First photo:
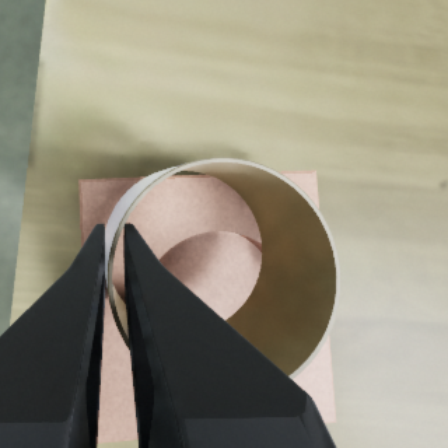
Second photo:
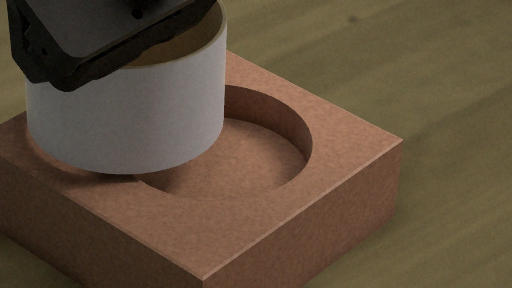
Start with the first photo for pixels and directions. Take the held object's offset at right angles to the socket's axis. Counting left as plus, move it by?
-18.1 mm
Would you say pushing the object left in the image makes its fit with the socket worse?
Yes
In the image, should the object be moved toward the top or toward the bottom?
Bottom
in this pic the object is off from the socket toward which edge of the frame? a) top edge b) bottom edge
a
